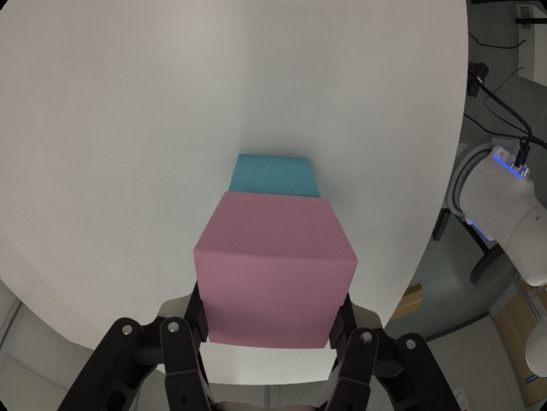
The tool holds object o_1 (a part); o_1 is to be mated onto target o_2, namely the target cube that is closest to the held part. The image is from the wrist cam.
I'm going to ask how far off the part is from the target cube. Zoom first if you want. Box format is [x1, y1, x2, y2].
[100, 80, 380, 360]
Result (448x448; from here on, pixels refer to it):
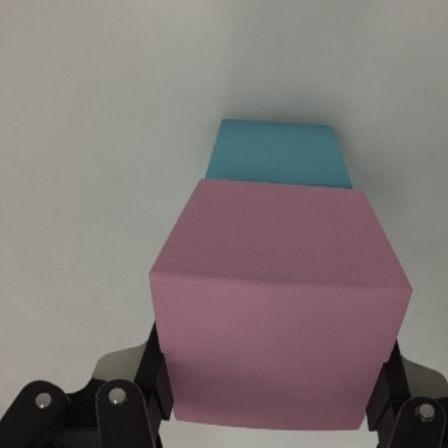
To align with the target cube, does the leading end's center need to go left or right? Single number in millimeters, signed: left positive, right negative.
1
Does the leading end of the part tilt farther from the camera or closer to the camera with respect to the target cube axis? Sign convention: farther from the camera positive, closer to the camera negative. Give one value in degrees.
12
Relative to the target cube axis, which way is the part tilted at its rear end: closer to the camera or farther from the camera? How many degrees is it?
12° closer
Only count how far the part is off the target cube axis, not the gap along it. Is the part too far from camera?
No
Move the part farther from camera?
Yes
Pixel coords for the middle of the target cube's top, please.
(274, 240)
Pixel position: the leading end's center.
(276, 254)
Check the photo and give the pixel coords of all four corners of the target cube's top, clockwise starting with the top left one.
(202, 178), (354, 186), (330, 287), (209, 281)
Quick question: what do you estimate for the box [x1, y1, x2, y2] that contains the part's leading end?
[199, 176, 364, 314]
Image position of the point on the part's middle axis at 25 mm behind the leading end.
(275, 293)
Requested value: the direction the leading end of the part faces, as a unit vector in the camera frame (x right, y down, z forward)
[0.01, -0.41, 0.91]
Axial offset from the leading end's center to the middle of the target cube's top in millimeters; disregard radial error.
16 mm
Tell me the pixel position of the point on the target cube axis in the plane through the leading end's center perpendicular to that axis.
(274, 265)
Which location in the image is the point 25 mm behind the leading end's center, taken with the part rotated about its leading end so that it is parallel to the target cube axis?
(277, 303)
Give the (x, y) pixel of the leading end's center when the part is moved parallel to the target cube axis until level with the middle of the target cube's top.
(276, 228)
